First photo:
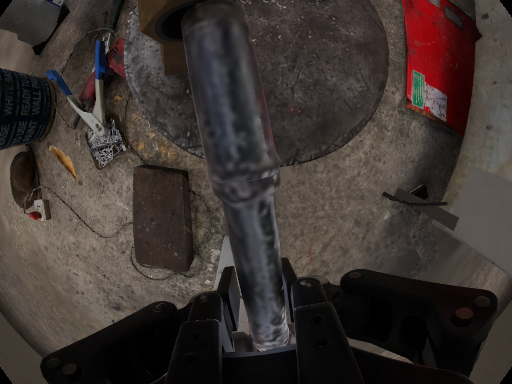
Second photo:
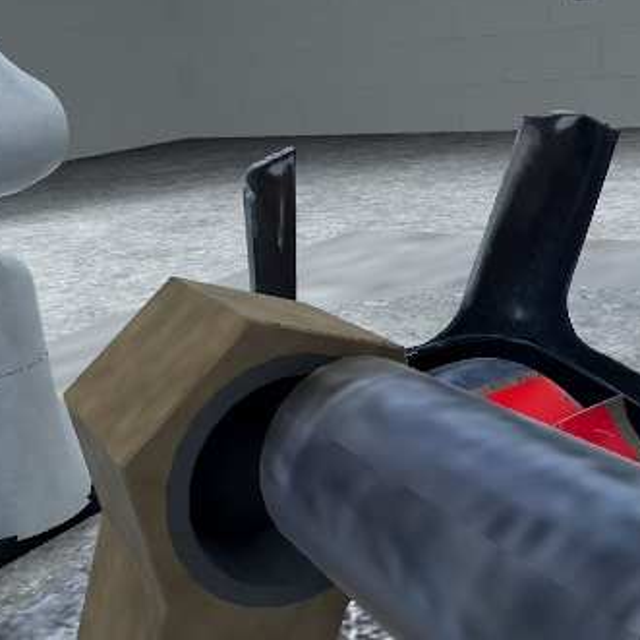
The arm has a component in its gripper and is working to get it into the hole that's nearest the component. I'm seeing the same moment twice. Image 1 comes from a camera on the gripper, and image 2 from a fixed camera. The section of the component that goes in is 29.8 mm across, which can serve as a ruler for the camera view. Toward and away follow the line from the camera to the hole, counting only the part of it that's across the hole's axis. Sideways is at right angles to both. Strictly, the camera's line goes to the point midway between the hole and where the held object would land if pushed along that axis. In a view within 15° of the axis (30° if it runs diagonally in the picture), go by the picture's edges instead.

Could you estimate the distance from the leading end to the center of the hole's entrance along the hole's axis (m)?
0.0012 m
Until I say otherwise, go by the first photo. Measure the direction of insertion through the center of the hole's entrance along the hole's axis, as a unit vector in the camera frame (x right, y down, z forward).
[-0.22, -0.94, -0.27]
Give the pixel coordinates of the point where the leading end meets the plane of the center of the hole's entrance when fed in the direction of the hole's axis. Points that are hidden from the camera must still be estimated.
(212,16)
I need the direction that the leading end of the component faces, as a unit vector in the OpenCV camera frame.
[-0.20, -0.95, -0.23]
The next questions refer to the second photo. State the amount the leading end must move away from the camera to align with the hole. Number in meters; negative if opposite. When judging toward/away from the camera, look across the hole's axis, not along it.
-0.0049
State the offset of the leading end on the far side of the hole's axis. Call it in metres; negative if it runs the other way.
+0.0049
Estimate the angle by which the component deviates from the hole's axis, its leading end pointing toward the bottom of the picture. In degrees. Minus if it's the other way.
+1
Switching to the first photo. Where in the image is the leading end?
(213,18)
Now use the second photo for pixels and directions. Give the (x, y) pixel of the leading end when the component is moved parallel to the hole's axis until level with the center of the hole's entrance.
(351,453)
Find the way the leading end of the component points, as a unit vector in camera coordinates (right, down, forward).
[-0.51, -0.14, 0.85]
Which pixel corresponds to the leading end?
(355,456)
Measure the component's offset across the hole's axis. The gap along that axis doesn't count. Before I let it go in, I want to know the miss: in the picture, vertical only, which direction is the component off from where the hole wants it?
Up
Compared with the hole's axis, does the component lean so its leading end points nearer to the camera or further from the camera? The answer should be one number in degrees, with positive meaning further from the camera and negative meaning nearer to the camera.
+2
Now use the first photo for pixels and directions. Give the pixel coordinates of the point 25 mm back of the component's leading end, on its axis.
(222,63)
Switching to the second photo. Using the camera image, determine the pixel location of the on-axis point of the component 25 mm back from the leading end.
(447,514)
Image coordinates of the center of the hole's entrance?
(294,482)
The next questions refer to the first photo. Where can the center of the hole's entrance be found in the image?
(193,23)
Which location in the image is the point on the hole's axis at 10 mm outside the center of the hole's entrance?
(197,40)
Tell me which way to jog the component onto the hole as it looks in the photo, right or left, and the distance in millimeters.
Left, 9.1 millimeters
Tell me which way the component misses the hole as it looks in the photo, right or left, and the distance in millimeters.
Right, 9.1 millimeters
